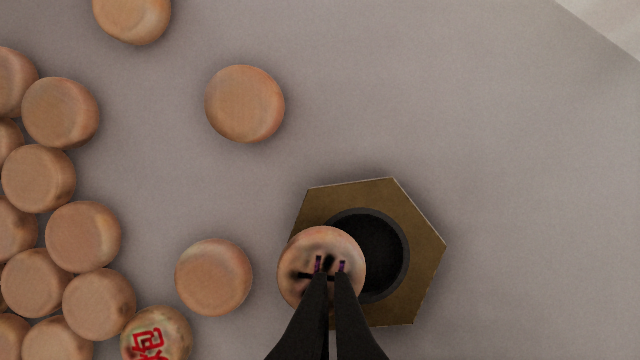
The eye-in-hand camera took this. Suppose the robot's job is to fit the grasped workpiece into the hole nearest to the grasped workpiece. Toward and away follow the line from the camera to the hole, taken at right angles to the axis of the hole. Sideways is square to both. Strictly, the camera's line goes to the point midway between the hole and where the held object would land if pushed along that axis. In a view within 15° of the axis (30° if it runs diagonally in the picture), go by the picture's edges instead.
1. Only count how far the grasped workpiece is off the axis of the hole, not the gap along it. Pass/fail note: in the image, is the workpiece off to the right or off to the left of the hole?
Off to the left
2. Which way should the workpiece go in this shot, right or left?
It should go right.
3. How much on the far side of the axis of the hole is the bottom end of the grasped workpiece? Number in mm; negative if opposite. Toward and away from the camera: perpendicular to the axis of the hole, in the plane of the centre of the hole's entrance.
7.0
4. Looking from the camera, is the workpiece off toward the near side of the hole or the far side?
Far side
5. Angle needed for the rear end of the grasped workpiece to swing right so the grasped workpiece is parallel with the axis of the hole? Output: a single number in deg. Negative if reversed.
-9
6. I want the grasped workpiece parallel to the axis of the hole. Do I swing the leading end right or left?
right
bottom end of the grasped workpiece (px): (321, 265)
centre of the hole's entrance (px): (359, 256)
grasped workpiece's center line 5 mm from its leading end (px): (321, 270)
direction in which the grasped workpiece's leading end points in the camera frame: [0.03, -0.14, 0.99]
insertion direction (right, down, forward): [0.17, -0.06, 0.98]
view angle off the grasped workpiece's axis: 19°
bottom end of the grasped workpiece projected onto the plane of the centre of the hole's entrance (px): (325, 260)
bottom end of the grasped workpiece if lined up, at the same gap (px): (357, 261)
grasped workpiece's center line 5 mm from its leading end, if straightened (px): (318, 269)
